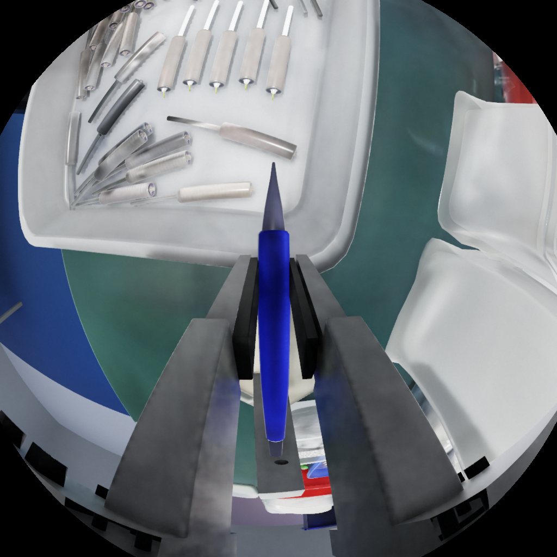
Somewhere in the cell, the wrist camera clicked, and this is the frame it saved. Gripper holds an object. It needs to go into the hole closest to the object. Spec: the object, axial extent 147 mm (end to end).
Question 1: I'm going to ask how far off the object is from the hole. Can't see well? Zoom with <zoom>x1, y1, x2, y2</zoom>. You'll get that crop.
<zoom>210, 410, 310, 510</zoom>
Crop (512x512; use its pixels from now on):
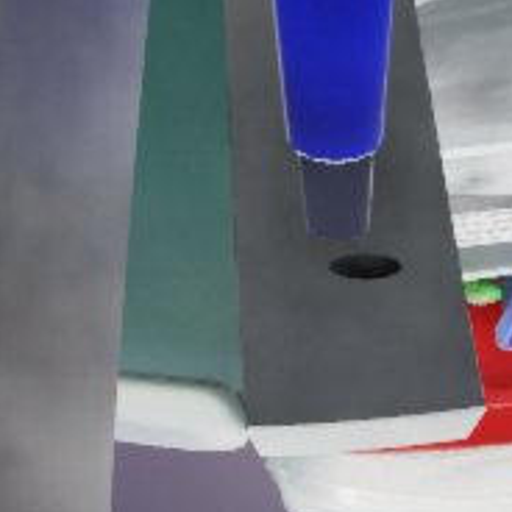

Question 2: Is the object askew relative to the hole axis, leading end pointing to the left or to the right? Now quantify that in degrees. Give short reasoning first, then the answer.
Leading end at (337, 238)
30 mm back along its center line: (334, 86)
If it were straight, that would be at (334, 146)
The difference has a component of 1.3 px to the left
At about 10.49 px/mm, that's 1.3 / 10.49 = 0.1 mm
Its tail end leans asin(0.1 / 30) = 0° that way
Answer: 0°

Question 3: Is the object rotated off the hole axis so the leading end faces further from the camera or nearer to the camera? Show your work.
If it were straight, the object would be seen about 18° from end-on
It's seen about 32° from end-on
Its tail end leans 32 - 18 = 14° further from the camera, so its leading end points nearer to the camera
Answer: nearer

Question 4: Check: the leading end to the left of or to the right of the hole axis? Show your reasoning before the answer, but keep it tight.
Leading end at (337, 238), hole at (365, 266)
Gap along the axis ≈ 10.7 mm
Pushed straight in, it lands at (338, 263)
Its miss has a component of 27.5 px to the left
Scale that way ≈ 8.26 px/mm
Offset = 27.5 / 8.26 = 3.3 mm
Answer: left
